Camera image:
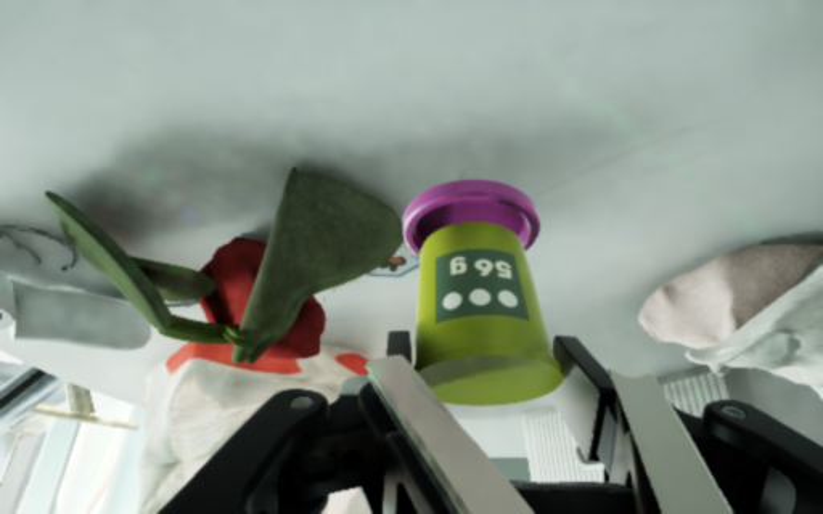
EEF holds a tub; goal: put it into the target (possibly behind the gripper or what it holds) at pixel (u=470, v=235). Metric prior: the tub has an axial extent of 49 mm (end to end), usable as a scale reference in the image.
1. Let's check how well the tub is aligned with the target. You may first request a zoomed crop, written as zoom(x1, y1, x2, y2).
zoom(340, 80, 670, 410)
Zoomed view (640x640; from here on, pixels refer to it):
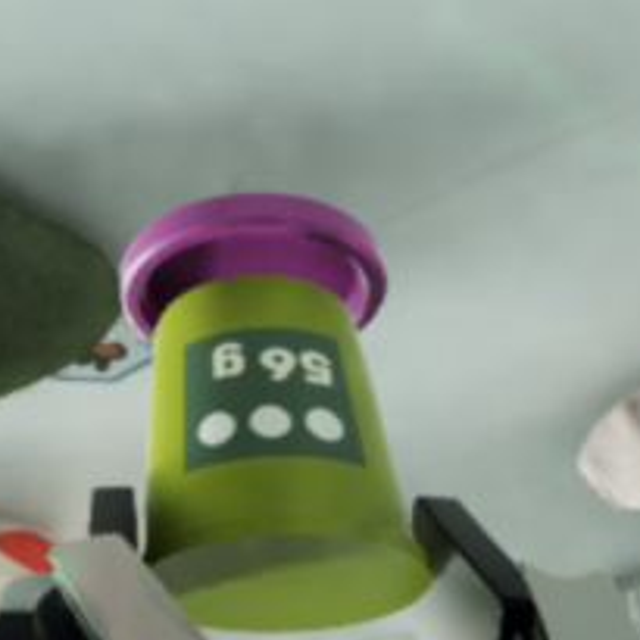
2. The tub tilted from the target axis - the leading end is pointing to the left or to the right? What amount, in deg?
1° left
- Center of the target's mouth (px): (252, 302)
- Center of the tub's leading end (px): (253, 331)
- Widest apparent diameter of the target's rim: 225 px
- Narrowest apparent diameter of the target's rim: 122 px
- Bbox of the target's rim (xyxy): [141, 235, 366, 357]
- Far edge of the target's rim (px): (254, 358)
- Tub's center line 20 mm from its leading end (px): (259, 426)
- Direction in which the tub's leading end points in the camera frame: [0.01, -0.84, 0.54]
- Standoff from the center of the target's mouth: 6.2 mm
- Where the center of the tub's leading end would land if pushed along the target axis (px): (252, 303)
